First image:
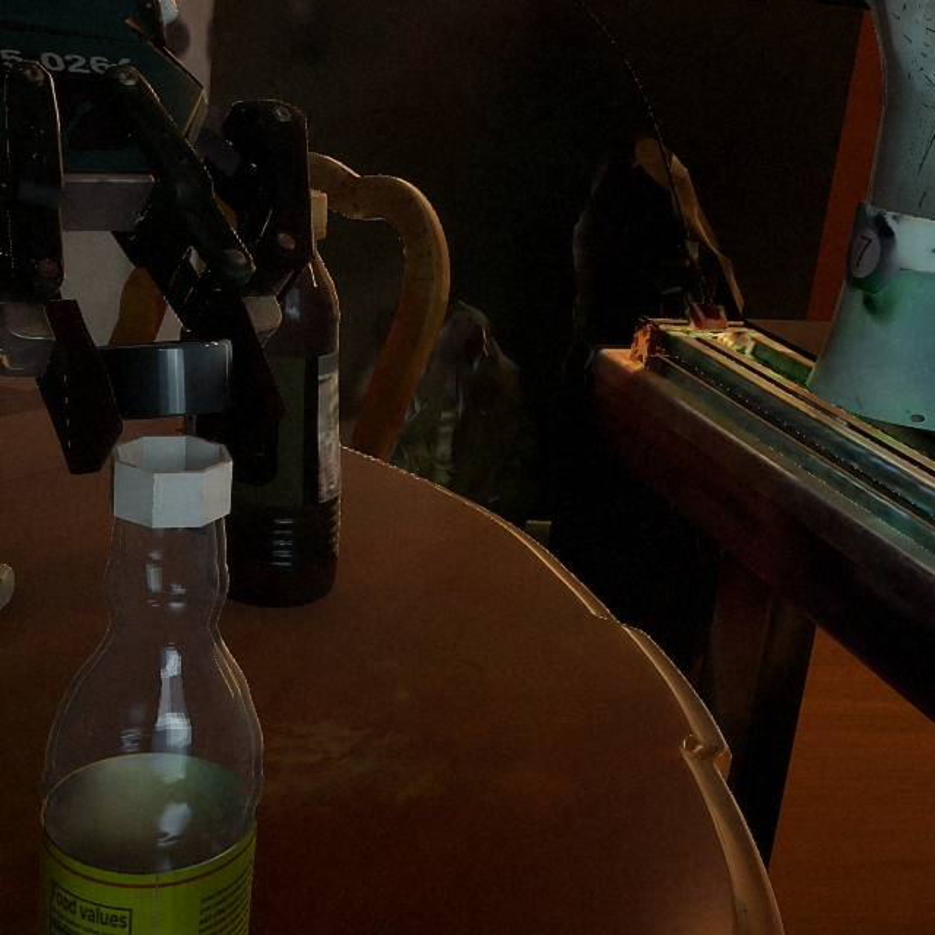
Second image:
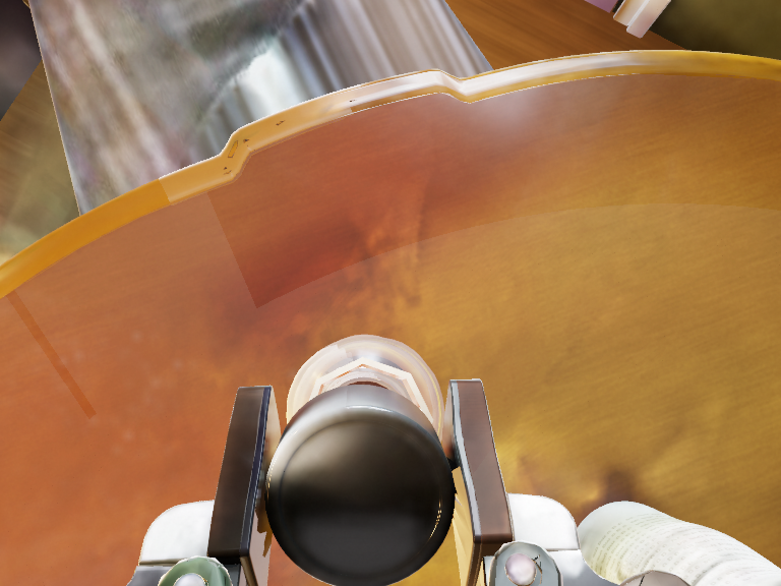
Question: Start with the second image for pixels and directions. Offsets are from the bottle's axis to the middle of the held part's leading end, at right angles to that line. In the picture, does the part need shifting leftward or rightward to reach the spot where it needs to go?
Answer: It needs shifting rightward.
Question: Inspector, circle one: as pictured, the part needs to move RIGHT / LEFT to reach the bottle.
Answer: Right
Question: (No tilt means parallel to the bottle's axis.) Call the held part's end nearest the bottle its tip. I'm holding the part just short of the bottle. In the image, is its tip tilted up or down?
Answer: Up
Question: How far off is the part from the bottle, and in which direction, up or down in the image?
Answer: 8 mm down
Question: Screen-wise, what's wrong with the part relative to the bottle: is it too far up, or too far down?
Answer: It's too far down on the screen.
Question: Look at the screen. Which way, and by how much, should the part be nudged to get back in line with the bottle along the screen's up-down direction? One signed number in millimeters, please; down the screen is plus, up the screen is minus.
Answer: -8 mm
